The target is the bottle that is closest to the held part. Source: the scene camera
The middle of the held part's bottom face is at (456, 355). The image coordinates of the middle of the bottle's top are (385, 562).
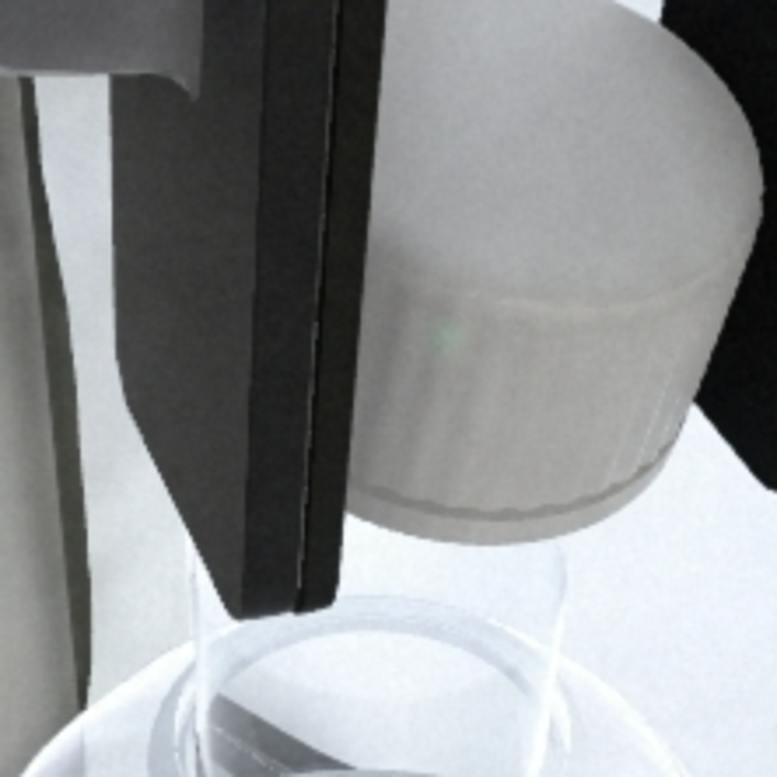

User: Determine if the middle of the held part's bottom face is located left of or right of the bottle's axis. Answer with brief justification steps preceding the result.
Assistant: Bottom at (456, 355), bottle at (385, 562)
Gap along the axis ≈ 11.9 mm
Pushed straight on, it lands at (445, 507)
Its miss has a component of 56.2 px right
Scale that way ≈ 16.56 px/mm
Offset = 56.2 / 16.56 = 3.4 mm
Answer: right

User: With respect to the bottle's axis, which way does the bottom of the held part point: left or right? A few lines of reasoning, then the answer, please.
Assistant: Bottom at (456, 355)
10 mm back along its center line: (487, 230)
If it were straight, that would be at (467, 208)
The difference has a component of 20.8 px right
At about 18.69 px/mm, that's 20.8 / 18.69 = 1.1 mm
Its rear end leans asin(1.1 / 10) = 6° that way, so its bottom points left
Answer: left

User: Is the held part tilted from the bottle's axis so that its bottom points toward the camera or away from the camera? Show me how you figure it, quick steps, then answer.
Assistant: Bottom at (456, 355)
10 mm back along its center line: (487, 230)
If it were straight, that would be at (467, 208)
The difference has a component of 17.2 px toward the camera
At about 10.15 px/mm, that's 17.2 / 10.15 = 1.7 mm
Its rear end leans asin(1.7 / 10) = 10° that way, so its bottom points away from the camera
Answer: away

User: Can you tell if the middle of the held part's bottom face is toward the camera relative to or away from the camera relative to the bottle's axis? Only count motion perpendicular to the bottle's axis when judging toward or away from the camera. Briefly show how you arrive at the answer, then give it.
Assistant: Bottom at (456, 355), bottle at (385, 562)
Gap along the axis ≈ 11.9 mm
Pushed straight on, it lands at (445, 507)
Its miss has a component of 58.2 px away from the camera
Scale that way ≈ 11.04 px/mm
Offset = 58.2 / 11.04 = 5.3 mm
Answer: away

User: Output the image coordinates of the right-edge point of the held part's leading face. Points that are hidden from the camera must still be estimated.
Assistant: (684, 391)

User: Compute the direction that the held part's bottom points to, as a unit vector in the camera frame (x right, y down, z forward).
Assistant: [-0.28, 0.59, 0.76]

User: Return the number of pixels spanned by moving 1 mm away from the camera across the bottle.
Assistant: 11.5
